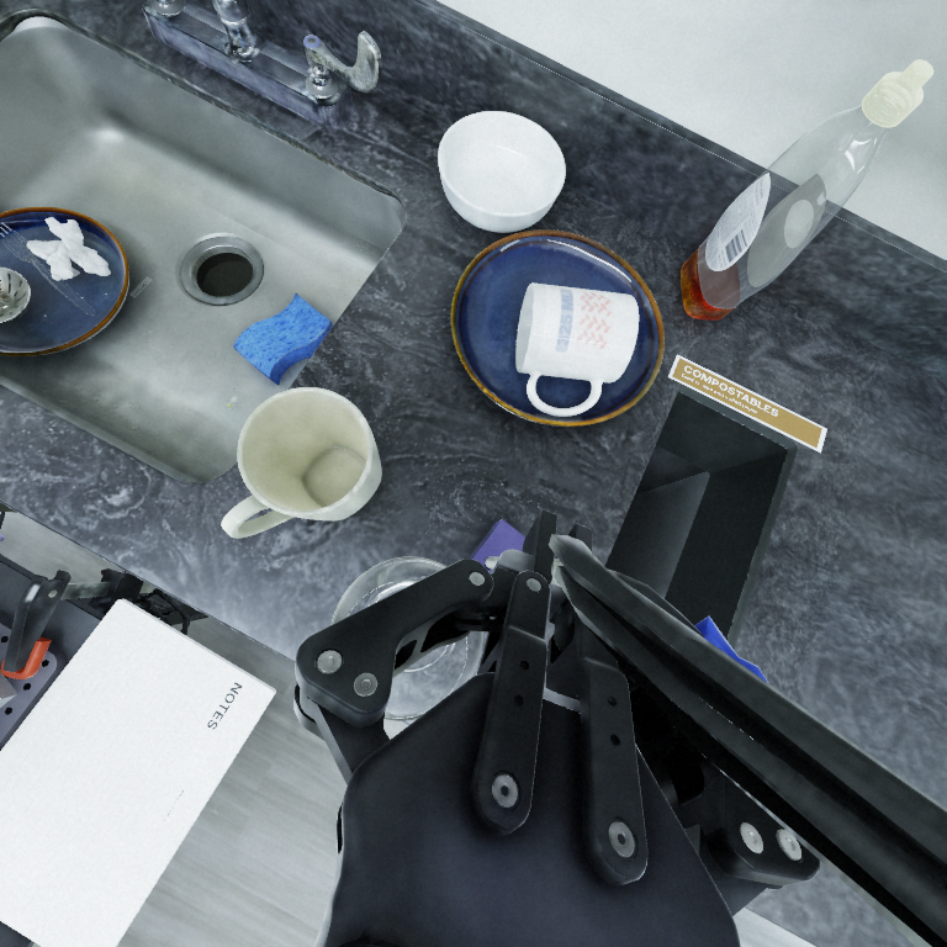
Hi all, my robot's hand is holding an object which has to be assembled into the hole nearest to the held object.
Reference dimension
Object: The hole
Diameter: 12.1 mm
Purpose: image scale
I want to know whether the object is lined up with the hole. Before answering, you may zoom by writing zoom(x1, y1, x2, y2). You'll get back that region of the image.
zoom(420, 500, 550, 630)
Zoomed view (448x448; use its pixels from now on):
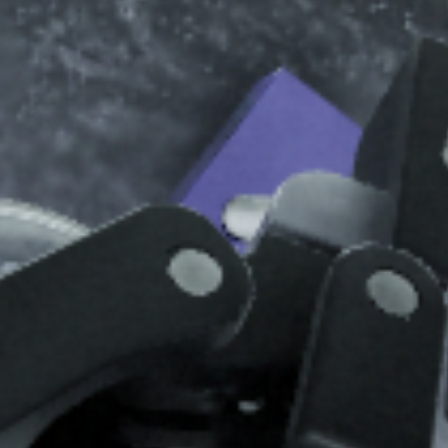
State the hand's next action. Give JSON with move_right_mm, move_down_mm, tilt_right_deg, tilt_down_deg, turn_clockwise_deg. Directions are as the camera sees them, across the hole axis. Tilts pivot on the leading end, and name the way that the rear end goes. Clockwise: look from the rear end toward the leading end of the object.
{"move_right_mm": 0.3, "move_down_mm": 0.7, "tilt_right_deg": 1, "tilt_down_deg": -1, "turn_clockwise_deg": 0}
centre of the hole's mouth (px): x=245, y=219
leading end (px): x=244, y=216
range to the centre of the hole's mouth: 35.1 cm
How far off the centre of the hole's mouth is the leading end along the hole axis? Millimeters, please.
Hard to tell from nearly end-on: probably 0 to 13 mm. A look from the side would help.
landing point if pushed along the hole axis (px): x=244, y=216
